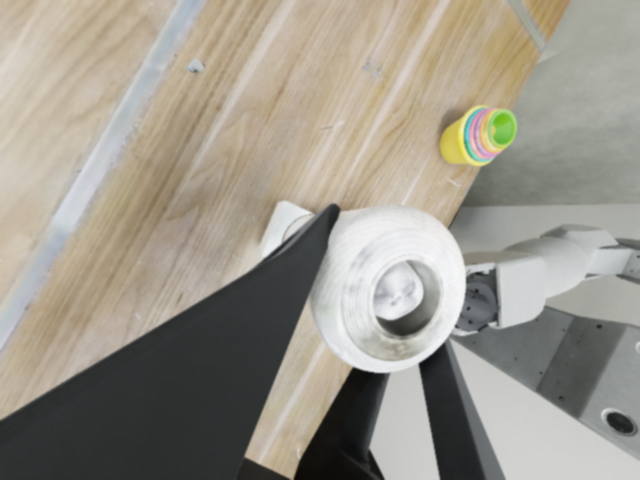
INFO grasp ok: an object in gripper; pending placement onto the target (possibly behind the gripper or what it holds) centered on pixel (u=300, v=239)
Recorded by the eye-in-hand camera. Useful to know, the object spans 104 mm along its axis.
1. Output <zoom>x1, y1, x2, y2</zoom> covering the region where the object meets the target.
<zoom>140, 90, 490, 440</zoom>
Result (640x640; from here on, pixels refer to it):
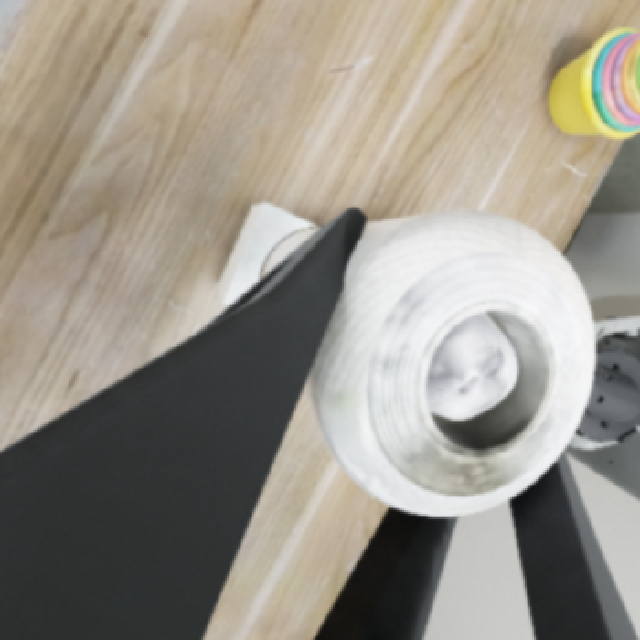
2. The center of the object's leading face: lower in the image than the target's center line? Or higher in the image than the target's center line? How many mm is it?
higher, 6.4 mm
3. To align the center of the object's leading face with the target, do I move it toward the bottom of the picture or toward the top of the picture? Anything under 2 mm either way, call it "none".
down
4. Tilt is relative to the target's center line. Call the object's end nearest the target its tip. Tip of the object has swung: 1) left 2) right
2
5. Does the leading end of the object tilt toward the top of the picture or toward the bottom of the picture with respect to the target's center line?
down
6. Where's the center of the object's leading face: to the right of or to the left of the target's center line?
left
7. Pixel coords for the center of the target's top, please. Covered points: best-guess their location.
(293, 273)
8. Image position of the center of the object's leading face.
(319, 287)
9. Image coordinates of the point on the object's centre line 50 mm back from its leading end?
(362, 310)
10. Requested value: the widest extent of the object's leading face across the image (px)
121 px
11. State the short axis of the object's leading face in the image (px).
116 px
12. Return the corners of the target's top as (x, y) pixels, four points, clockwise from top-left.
(265, 201), (359, 245), (319, 339), (221, 303)
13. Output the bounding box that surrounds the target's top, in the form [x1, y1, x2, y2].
[221, 201, 359, 339]
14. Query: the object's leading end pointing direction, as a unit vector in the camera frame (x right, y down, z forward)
[-0.26, -0.10, 0.96]
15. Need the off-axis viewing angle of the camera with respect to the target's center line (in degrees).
15°
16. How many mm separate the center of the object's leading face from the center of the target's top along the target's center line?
Unclear when looking along the axis: roughly 69 to 95 mm. A side view would settle it.
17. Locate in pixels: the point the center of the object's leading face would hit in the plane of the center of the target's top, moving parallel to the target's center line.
(278, 263)
